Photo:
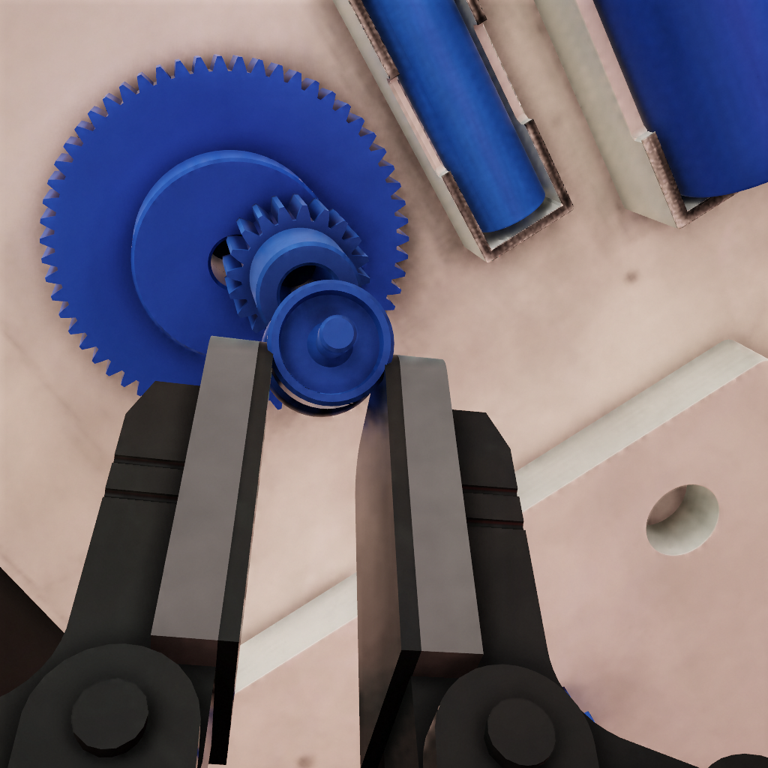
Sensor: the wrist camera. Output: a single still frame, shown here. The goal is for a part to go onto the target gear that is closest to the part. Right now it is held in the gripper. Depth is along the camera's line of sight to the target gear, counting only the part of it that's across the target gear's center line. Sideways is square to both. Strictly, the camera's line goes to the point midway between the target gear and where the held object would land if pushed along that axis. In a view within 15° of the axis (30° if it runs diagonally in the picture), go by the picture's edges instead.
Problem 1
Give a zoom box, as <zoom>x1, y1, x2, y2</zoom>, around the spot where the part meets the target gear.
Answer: <zoom>110, 160, 530, 580</zoom>
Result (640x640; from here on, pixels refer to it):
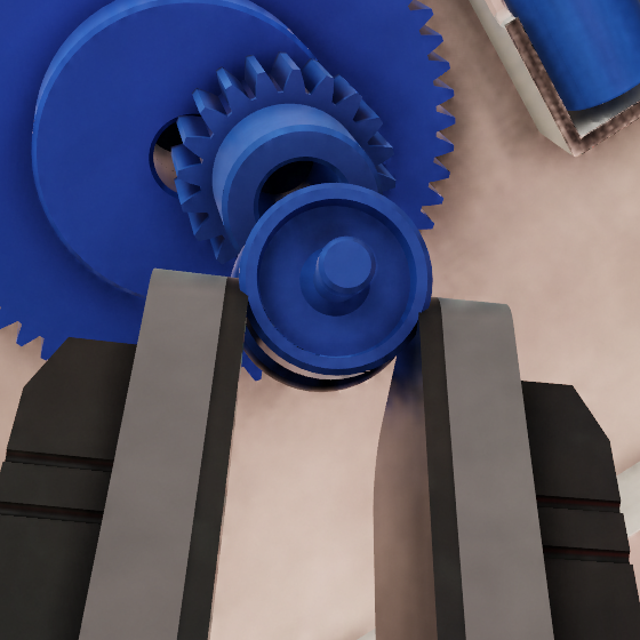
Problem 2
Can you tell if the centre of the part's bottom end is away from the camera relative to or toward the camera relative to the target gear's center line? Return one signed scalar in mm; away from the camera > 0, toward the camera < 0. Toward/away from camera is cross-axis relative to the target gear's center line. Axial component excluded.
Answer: 0.3
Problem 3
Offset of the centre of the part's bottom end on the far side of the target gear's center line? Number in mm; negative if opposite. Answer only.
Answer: 0.3
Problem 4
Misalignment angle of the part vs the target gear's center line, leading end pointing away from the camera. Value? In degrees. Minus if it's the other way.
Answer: 24.7
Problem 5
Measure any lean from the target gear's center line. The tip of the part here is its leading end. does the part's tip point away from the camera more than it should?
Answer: yes
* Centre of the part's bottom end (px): [320, 301]
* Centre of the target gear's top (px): [304, 206]
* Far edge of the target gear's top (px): [340, 274]
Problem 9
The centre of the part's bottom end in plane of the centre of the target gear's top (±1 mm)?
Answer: No
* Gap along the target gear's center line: 22.4 mm
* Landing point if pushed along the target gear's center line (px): [281, 222]
